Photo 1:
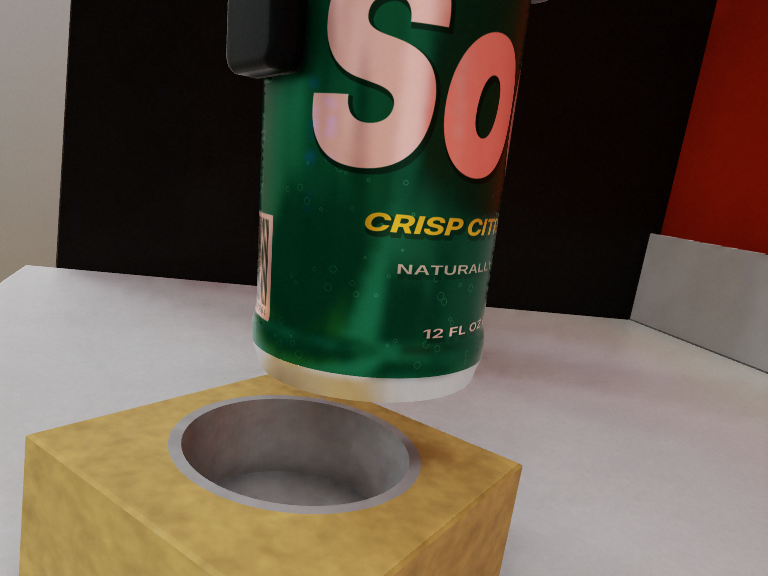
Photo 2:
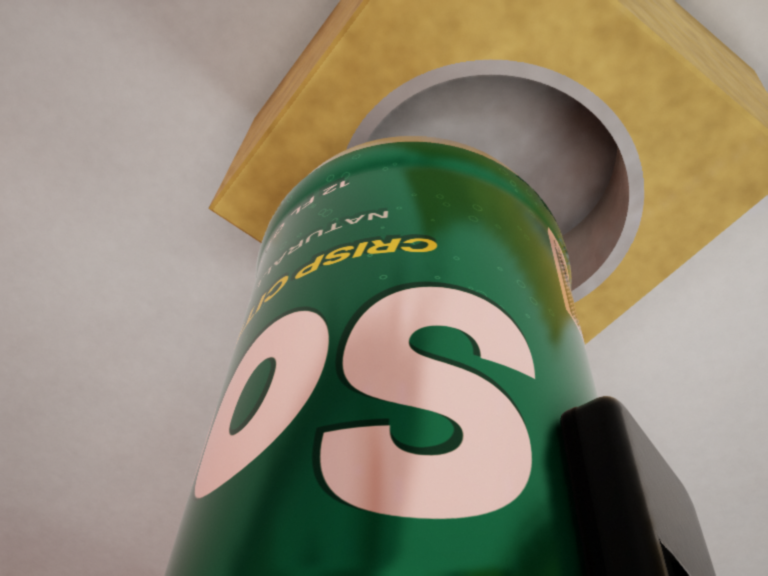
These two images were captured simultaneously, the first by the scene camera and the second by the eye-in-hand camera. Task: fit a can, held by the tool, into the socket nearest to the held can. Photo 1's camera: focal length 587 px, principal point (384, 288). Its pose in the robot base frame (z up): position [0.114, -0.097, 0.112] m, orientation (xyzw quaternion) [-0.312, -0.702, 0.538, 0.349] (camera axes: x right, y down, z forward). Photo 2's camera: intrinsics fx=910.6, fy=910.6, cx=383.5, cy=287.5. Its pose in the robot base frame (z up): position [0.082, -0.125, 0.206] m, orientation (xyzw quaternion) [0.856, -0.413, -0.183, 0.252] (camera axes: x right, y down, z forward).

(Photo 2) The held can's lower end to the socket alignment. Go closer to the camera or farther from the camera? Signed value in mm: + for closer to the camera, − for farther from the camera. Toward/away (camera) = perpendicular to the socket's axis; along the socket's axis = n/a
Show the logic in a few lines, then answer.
Photo 2: leading end at (412, 261), socket at (487, 204)
Photo 1: leading end at (366, 362), socket at (298, 442)
Let g be the gap along the axis, d the offset away from photo 2's camera, and s the offset to the right in photo 2
s ≈ -13.4 mm
In photo 2 it looks 10.6 mm out along the axis: 0.51 g + 0.86 d + 0.06 s = 10.6
In photo 1 it looks 20.2 mm out along the axis: 0.9 g + 0.44 d + 0.03 s = 20.2
Solving: g = 23.1 mm, d = -0.4 mm
Answer: -0.4
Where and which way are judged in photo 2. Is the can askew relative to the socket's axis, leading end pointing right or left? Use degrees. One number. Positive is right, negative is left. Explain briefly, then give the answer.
Leading end at (412, 261)
50 mm back along its center line: (407, 463)
If it were straight, that would be at (383, 464)
The difference has a component of 24.2 px right
At about 7.24 px/mm, that's 24.2 / 7.24 = 3.3 mm
Its tail end leans asin(3.3 / 50) = 4° that way, so its leading end points left
Answer: -4
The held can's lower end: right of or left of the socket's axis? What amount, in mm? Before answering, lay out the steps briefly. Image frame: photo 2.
Leading end at (412, 261), socket at (487, 204)
Gap along the axis ≈ 23.2 mm
Pushed straight in, it lands at (422, 198)
Its miss has a component of 66.1 px left
Scale that way ≈ 4.95 px/mm
Offset = 66.1 / 4.95 = 13.4 mm
Answer: 13.4 mm left
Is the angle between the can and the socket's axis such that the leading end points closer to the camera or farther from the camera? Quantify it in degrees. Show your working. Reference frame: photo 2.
If it were straight, the can would be seen about 34° from end-on
It's seen about 34° from end-on
Its tail end leans 34 - 34 = 0°
Answer: 0 degrees
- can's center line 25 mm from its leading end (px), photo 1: (374, 260)
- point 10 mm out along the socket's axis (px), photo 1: (304, 405)
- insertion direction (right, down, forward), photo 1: [-0.15, 0.97, 0.18]
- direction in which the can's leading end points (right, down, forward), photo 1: [-0.09, 0.98, 0.19]
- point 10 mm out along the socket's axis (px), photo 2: (487, 231)
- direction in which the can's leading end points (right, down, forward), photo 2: [0.04, -0.58, 0.81]
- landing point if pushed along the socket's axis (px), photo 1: (352, 451)
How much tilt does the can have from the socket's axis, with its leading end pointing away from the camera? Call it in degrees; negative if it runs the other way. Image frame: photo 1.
0
